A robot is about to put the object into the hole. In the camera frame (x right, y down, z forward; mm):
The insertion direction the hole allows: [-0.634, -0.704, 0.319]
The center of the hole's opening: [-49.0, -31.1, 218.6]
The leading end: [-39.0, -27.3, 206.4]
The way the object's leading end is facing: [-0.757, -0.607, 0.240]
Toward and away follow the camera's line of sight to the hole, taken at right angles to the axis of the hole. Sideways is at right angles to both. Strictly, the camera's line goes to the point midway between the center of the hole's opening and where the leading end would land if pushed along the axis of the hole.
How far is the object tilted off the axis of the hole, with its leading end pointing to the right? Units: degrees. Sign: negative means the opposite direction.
-9

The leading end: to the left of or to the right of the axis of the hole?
Right

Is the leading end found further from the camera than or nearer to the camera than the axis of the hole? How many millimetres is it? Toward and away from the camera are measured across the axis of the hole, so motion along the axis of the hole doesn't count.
Nearer, 8.8 mm

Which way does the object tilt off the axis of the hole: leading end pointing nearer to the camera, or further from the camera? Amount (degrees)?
Nearer, 4 deg
